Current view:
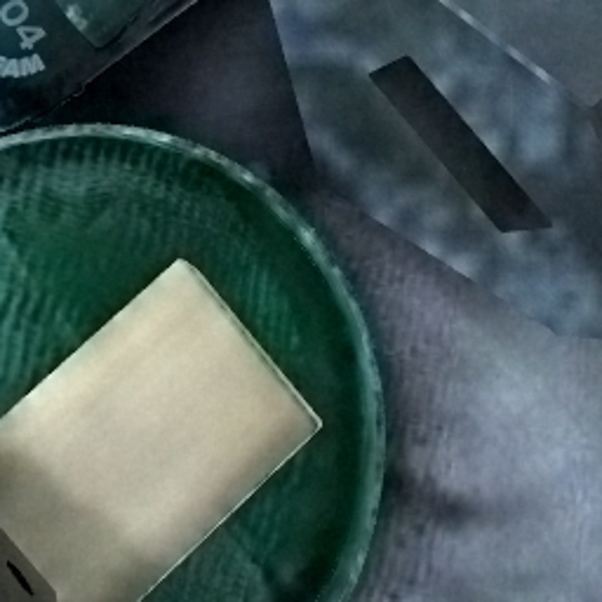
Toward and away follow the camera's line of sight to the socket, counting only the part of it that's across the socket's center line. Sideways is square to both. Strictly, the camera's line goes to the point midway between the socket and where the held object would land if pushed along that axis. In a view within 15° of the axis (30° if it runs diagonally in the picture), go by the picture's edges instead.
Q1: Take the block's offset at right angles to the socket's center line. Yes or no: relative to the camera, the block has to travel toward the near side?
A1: Yes
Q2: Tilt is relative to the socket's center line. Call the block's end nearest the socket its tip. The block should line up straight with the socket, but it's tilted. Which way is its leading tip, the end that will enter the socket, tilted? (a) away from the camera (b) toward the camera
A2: b
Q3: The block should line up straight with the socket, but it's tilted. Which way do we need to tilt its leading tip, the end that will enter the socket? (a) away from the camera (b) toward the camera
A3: a
